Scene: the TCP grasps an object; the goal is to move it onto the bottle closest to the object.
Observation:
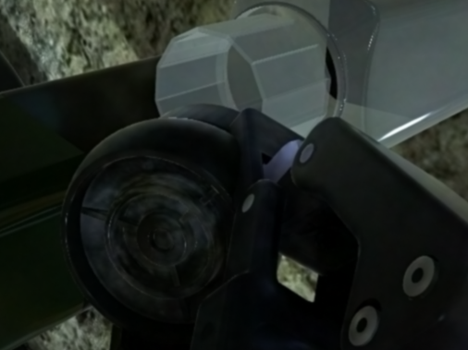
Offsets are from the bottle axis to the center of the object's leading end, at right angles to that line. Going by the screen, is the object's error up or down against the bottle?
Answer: The error is down on the screen.
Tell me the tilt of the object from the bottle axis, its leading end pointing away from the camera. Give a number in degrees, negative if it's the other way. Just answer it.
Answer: 18
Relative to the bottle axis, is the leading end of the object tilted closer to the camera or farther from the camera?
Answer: farther
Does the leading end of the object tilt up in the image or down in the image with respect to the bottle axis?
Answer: up
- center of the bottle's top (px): (207, 100)
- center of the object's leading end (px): (211, 187)
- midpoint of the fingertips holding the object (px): (216, 201)
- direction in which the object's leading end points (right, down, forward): [0.33, -0.24, 0.91]
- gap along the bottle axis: 10 mm
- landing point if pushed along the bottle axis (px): (235, 177)
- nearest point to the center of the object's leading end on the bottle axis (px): (183, 107)
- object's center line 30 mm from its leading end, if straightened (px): (131, 223)
